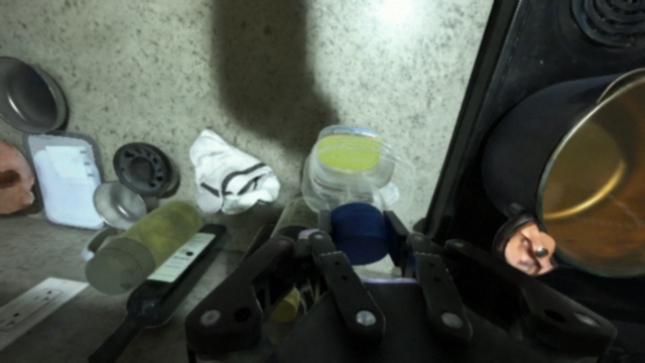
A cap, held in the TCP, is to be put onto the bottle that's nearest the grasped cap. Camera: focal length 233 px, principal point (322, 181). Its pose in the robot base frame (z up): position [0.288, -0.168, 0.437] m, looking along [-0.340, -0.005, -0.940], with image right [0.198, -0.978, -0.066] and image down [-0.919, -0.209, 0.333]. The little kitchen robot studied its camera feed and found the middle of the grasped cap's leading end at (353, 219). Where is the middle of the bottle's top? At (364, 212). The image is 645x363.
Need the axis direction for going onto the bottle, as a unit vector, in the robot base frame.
[0.00, 0.00, -1.00]

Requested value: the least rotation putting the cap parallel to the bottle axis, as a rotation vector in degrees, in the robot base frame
[-9, 25, 0]

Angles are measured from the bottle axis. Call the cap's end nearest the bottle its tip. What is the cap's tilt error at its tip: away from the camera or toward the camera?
The tip is off by 26° toward the camera.

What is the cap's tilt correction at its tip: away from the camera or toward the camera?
The tip needs 26° away from the camera.

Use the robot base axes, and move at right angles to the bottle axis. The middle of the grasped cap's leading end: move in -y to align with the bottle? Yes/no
Yes
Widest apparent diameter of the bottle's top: 47 px
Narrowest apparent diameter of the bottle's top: 41 px
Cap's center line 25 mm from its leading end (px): (357, 250)
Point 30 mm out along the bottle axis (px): (369, 233)
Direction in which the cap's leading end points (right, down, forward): [-0.01, -0.71, 0.70]
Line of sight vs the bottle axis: 28°
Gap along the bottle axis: 10.3 mm
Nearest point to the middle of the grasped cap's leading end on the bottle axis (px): (365, 219)
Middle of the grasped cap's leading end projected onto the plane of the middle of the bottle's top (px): (353, 213)
